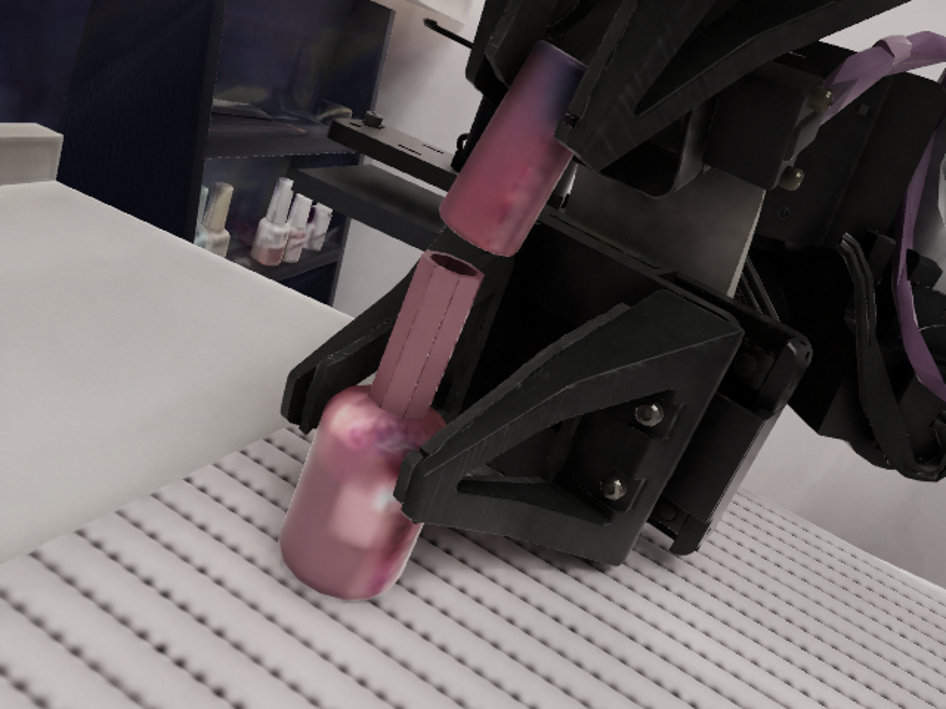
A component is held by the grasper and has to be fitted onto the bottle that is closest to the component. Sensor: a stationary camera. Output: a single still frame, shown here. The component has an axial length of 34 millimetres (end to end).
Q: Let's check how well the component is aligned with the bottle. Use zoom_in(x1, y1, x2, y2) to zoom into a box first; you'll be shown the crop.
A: zoom_in(310, 0, 700, 390)
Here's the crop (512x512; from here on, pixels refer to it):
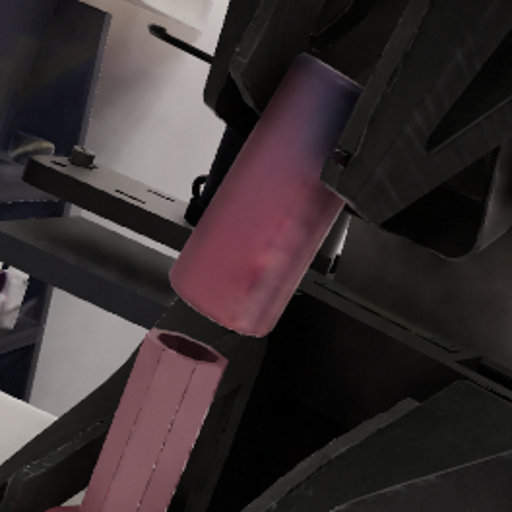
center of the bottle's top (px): x=187, y=347
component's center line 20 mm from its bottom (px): x=293, y=177
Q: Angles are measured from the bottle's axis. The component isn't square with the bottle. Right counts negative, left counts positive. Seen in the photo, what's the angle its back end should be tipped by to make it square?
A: 8°
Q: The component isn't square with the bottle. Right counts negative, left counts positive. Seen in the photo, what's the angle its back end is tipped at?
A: -8°
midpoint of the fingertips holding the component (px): x=295, y=152
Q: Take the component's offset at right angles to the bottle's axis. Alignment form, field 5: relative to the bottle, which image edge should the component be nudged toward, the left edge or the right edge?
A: Left edge
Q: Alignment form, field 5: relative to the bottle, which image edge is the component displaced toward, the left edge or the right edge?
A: Right edge
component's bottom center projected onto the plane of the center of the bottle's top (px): x=201, y=349
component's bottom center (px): x=217, y=307
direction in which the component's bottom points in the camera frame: [-0.49, 0.78, 0.38]
